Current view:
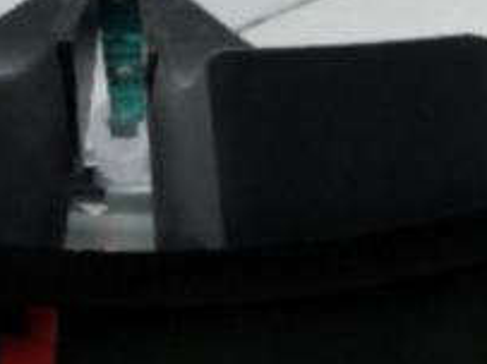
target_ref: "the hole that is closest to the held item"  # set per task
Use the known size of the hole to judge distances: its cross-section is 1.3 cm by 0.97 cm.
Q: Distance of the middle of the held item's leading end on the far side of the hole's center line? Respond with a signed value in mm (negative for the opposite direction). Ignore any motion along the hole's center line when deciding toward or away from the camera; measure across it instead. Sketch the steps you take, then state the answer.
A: Leading end at [127, 115], hole at [121, 126]
Gap along the axis ≈ 23.4 mm
Pushed straight in, it lands at [129, 134]
Its miss has a component of 8.3 px toward the camera
Scale that way ≈ 2.09 px/mm
Offset = 8.3 / 2.09 = 4.0 mm
So: -4.0
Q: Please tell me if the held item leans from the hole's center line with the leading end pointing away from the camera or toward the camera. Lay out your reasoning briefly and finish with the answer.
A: If it were straight, the held item would be seen about 21° from end-on
It's seen about 19° from end-on
Its back end leans 21 - 19 = 2° toward the camera, so its leading end points away from the camera
So: away
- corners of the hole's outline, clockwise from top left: [106, 117], [136, 116], [137, 136], [107, 137]
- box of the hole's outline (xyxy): [106, 116, 137, 137]
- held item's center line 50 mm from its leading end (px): [123, 67]
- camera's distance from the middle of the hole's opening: 25.9 cm
